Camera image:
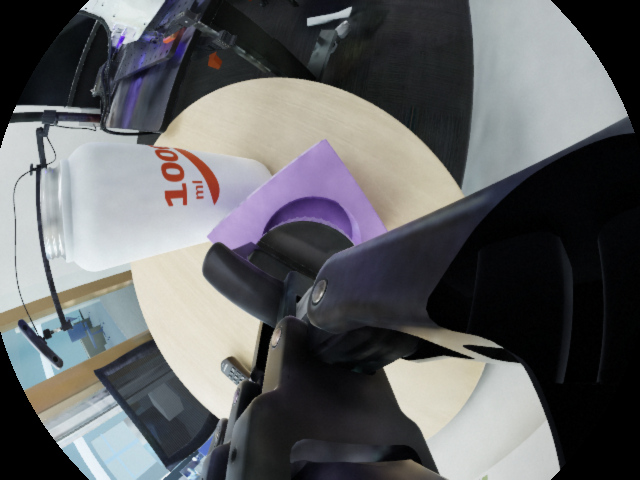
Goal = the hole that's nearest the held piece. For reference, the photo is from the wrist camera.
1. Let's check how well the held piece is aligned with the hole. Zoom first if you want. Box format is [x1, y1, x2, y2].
[180, 160, 380, 360]
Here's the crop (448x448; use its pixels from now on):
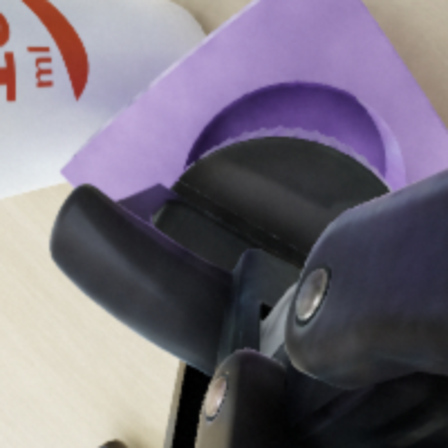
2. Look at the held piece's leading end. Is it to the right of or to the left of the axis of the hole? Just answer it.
left
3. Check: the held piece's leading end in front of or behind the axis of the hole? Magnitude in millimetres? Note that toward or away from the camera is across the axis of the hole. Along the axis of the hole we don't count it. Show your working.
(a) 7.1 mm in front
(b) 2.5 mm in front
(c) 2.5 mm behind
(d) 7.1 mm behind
Leading end at (283, 246), hole at (296, 197)
Gap along the axis ≈ 13.6 mm
Pushed straight in, it lands at (277, 227)
Its miss has a component of 21.4 px away from the viewer
Scale that way ≈ 3.01 px/mm
Offset = 21.4 / 3.01 = 7.1 mm
Answer: d
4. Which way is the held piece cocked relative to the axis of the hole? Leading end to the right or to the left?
right
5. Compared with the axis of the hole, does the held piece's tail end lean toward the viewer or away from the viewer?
toward
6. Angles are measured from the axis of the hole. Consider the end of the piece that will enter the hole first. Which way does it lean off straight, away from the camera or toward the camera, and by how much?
Away from the camera, 10°
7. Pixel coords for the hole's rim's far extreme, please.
(330, 288)
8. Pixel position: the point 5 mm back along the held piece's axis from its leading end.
(282, 252)
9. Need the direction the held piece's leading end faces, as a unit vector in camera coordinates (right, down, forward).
[0.00, -0.21, 0.98]
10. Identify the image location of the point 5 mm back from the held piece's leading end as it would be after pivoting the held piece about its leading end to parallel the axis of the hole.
(286, 254)
